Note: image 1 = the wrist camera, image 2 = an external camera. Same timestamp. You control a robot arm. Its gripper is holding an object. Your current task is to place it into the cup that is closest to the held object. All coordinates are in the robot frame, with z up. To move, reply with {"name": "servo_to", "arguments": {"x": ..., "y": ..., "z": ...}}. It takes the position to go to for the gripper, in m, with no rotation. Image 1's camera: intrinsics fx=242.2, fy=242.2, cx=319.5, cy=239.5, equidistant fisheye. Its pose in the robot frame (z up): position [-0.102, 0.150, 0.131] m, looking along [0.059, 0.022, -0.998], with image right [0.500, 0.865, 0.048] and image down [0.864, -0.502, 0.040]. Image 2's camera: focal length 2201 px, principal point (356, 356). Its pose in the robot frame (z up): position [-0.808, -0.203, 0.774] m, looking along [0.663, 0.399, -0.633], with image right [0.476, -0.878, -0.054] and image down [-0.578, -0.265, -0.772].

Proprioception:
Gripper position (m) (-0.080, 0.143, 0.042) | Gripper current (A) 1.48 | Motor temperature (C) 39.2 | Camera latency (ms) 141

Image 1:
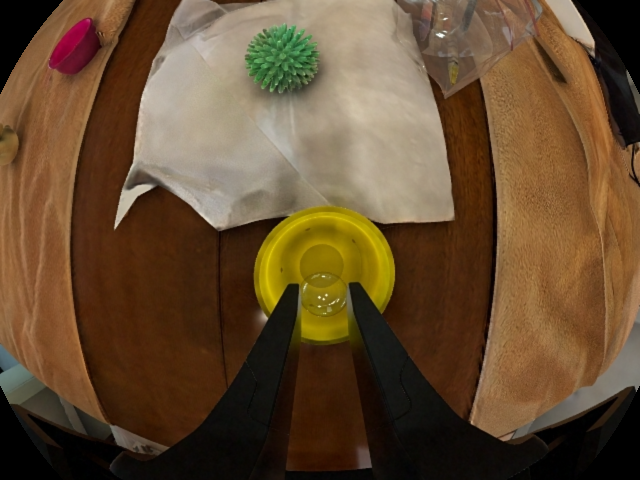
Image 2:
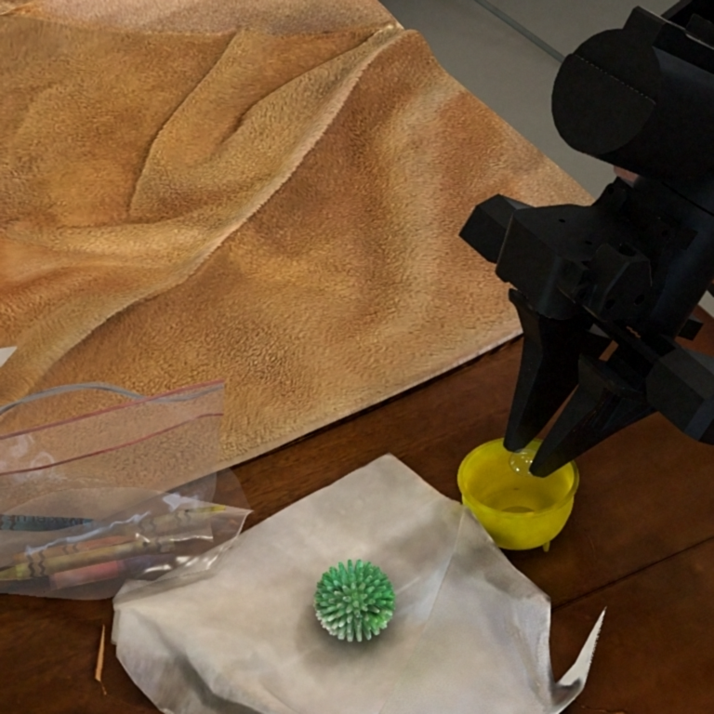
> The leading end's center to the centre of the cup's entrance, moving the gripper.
{"name": "servo_to", "arguments": {"x": -0.083, "y": 0.146, "z": 0.038}}
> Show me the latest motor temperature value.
39.2 C
